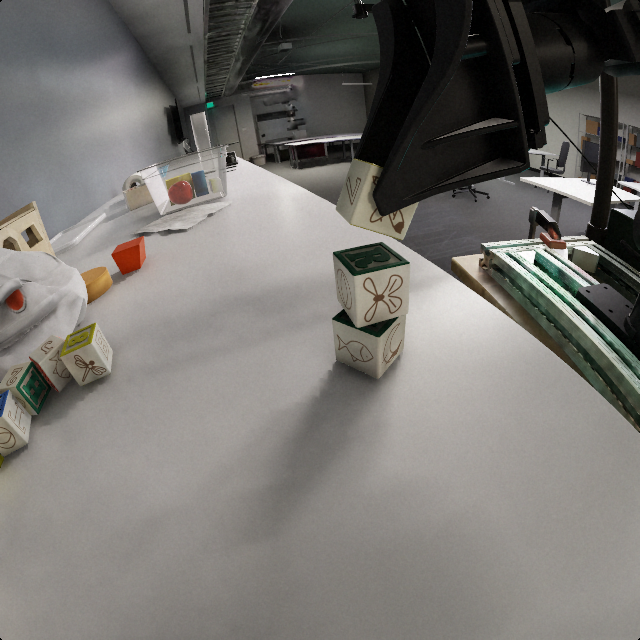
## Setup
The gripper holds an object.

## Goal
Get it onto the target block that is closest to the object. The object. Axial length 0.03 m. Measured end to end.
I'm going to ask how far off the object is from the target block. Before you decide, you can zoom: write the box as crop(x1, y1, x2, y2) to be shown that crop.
crop(300, 170, 450, 320)
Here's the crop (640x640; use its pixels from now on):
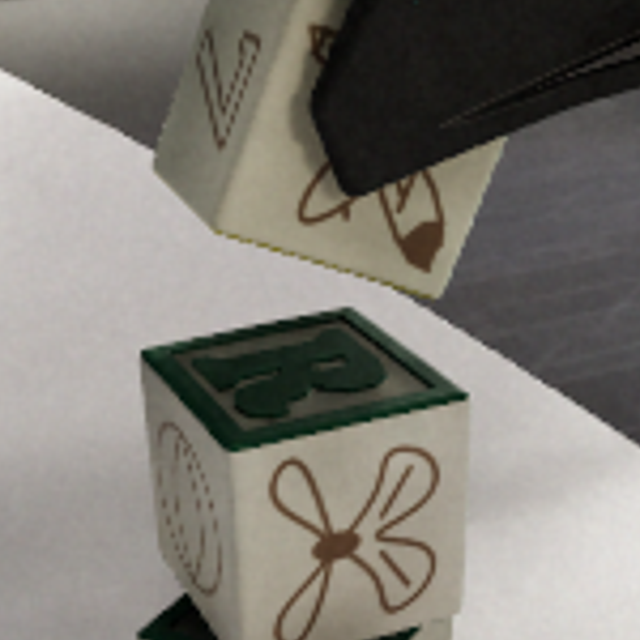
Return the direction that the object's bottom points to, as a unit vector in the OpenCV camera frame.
[-0.30, 0.82, 0.48]
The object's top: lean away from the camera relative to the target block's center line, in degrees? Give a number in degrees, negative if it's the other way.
+9
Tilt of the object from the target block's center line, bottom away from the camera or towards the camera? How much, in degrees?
9 degrees towards
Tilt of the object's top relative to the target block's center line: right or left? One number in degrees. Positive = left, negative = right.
-23
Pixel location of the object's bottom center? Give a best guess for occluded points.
(288, 232)
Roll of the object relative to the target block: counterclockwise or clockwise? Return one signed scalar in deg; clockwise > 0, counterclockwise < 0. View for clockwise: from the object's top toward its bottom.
+6
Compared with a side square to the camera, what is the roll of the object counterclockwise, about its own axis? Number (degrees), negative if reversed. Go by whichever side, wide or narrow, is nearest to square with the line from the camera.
+23
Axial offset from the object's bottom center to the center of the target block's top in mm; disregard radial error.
11.8 mm
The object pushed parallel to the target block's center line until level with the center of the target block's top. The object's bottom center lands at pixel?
(292, 322)
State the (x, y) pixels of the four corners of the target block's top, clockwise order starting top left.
(134, 346), (354, 301), (477, 393), (226, 450)
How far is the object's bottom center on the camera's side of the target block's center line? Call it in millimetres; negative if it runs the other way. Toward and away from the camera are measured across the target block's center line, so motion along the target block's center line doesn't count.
-13.6
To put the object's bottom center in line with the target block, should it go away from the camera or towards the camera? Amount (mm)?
13.6 mm towards
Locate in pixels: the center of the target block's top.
(298, 367)
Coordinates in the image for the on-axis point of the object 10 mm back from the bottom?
(317, 157)
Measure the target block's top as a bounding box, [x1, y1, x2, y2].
[134, 301, 477, 450]
